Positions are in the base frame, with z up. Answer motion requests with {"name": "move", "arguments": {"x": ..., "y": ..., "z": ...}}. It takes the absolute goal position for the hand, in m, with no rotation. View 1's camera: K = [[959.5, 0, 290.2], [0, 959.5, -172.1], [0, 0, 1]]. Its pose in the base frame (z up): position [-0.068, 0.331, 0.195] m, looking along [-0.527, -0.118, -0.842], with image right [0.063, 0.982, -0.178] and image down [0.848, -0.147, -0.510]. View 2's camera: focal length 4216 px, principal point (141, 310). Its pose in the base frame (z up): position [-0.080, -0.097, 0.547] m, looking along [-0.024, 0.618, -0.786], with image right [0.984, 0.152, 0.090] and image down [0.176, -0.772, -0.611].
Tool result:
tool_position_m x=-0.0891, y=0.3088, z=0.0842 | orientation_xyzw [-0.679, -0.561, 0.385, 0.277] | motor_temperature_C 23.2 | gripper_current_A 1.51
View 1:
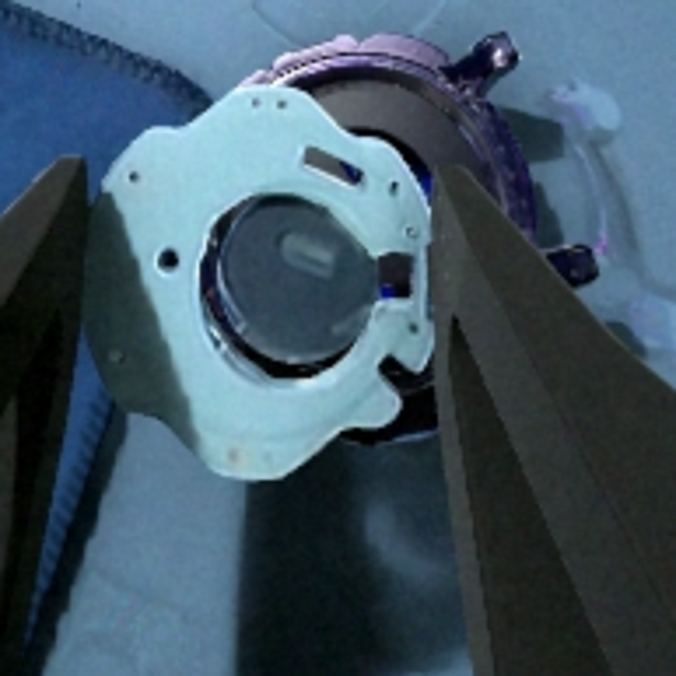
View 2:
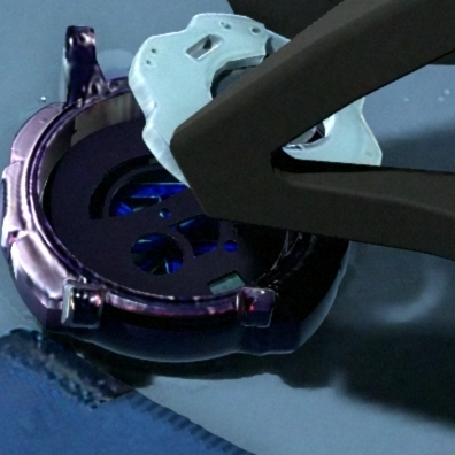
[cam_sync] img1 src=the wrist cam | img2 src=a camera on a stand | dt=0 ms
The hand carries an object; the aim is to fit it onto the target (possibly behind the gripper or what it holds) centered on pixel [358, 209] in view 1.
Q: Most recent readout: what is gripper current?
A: 1.51 A
